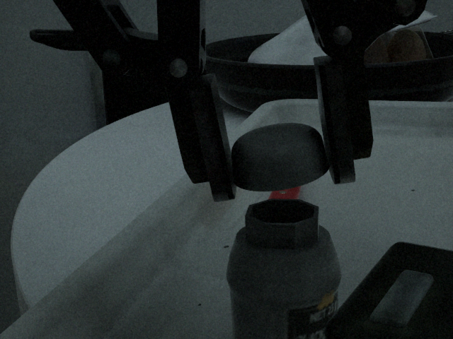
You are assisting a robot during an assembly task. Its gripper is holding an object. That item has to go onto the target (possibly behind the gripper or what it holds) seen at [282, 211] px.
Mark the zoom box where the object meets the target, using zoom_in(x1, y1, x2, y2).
zoom_in(170, 90, 340, 260)
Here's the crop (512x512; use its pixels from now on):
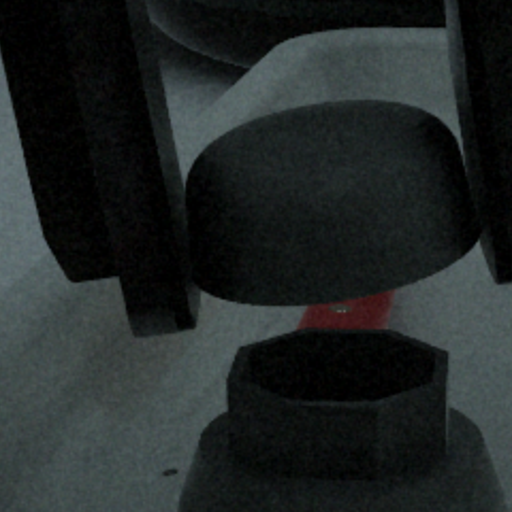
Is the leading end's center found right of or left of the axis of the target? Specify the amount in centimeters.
0.03 cm left
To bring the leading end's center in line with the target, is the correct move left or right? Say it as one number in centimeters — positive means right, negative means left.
+0.03
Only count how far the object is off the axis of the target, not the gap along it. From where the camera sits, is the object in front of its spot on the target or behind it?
in front
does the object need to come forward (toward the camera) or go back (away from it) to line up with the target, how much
back, 1.6 mm
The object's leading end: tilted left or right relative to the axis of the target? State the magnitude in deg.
8.1° right
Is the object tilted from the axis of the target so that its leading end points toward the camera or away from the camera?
away
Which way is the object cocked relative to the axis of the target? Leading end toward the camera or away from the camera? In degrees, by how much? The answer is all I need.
3.3° away
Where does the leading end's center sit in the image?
x=334, y=245
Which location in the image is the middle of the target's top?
x=339, y=365
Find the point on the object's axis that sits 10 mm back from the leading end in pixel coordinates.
x=319, y=157
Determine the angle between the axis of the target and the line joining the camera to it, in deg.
68.7
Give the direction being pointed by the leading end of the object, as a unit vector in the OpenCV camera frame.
[0.18, 0.92, 0.34]
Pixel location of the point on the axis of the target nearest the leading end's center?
x=337, y=240
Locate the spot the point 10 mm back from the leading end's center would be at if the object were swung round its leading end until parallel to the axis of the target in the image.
x=332, y=154
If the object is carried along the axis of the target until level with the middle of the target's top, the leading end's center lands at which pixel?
x=336, y=371
